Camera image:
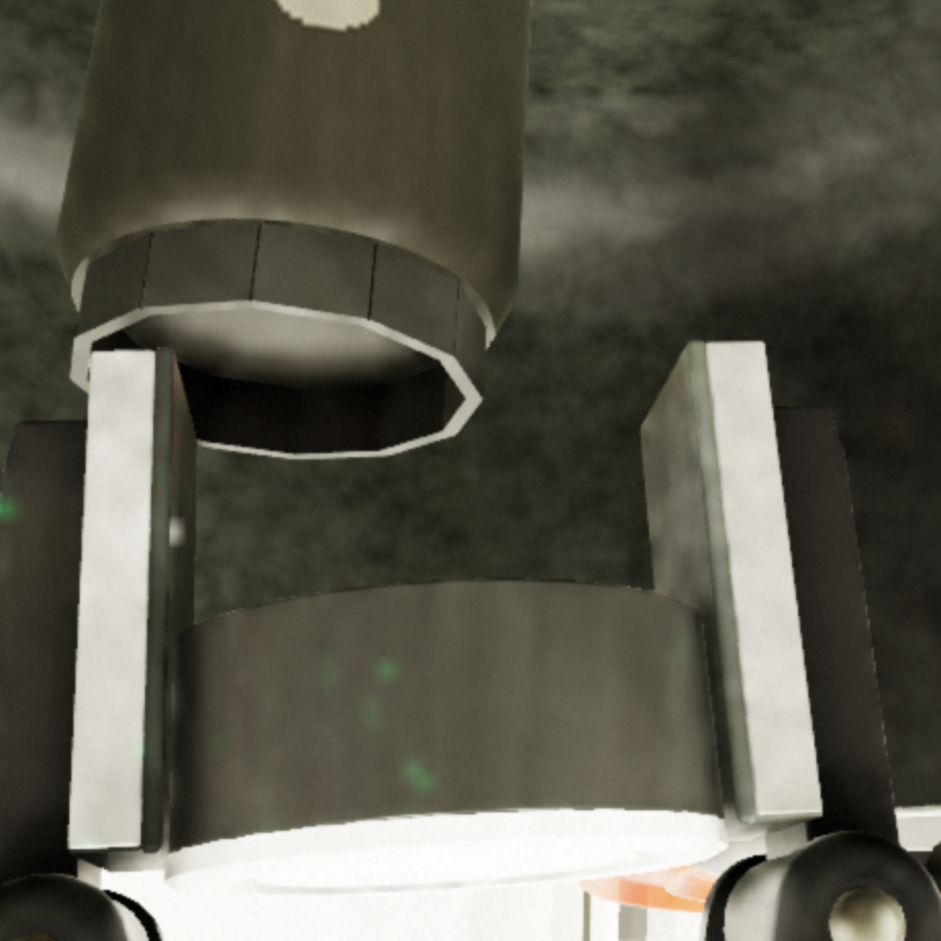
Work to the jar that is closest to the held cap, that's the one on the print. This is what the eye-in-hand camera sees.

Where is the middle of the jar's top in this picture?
(276, 389)

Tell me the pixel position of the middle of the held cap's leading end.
(438, 643)

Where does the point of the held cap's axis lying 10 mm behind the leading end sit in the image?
(444, 776)

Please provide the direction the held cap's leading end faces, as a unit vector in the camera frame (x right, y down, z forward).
[-0.07, -0.92, 0.40]

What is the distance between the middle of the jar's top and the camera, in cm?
14.1 cm

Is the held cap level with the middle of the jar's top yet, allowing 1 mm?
No

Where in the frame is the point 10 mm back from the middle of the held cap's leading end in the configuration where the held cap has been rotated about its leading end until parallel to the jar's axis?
(429, 775)

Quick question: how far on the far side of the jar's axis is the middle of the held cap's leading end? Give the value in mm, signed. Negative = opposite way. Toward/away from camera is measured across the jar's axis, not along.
-6.9

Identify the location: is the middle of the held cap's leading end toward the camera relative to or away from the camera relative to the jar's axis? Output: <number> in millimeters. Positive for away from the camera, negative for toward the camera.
-6.9

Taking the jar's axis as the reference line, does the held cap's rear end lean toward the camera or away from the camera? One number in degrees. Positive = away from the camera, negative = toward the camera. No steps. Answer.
1

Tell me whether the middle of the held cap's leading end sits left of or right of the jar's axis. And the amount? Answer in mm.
Right, 15.1 mm

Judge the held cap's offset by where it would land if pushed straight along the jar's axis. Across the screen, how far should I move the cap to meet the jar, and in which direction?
15.1 mm to the left

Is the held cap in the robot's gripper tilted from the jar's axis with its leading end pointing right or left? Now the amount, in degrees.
Left, 6°
